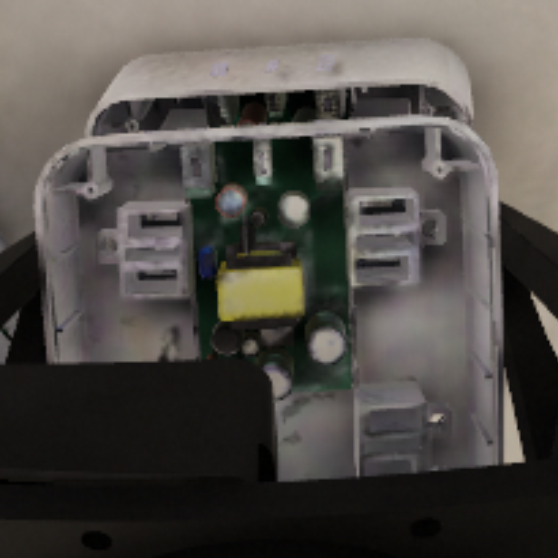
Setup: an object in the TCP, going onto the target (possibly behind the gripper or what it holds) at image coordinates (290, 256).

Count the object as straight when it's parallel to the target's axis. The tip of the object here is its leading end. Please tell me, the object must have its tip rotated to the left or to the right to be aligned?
To the right.
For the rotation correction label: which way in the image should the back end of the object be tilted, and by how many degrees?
Left, 2°
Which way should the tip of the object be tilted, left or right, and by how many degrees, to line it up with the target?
Right, 2 degrees
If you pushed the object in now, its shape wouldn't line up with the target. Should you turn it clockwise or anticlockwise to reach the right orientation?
Turn it anticlockwise.
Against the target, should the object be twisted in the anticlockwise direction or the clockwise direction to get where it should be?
anticlockwise
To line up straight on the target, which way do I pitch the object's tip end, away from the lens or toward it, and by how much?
Toward the lens, 27°
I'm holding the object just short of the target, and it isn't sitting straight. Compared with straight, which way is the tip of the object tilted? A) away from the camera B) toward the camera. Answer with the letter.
A
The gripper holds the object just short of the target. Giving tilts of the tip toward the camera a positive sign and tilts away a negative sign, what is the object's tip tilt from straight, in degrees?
-27°
